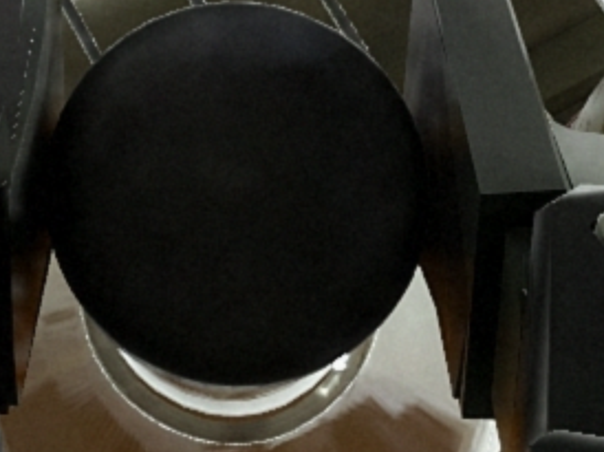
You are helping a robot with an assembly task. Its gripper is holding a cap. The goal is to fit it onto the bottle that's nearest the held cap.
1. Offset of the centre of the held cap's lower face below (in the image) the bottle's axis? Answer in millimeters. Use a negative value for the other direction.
-2.1
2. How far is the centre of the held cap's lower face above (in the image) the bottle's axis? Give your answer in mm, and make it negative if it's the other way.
+2.1
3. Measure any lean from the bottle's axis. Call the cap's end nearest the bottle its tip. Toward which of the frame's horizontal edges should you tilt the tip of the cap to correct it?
Toward the bottom edge
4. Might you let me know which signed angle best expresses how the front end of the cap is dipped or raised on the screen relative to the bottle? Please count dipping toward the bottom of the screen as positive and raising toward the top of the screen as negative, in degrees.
-7°
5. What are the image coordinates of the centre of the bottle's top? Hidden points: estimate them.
(229, 262)
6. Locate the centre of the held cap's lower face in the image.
(232, 204)
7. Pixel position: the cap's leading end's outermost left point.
(51, 206)
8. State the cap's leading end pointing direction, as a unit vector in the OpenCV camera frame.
[0.06, 0.26, 0.96]
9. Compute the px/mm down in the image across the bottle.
11.0
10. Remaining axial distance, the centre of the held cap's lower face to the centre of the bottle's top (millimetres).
Can't tell exactly from nearly end-on: about 2 to 18 mm. A look from the side would help.
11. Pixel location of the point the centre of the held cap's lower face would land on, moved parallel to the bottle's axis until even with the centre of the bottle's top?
(232, 239)
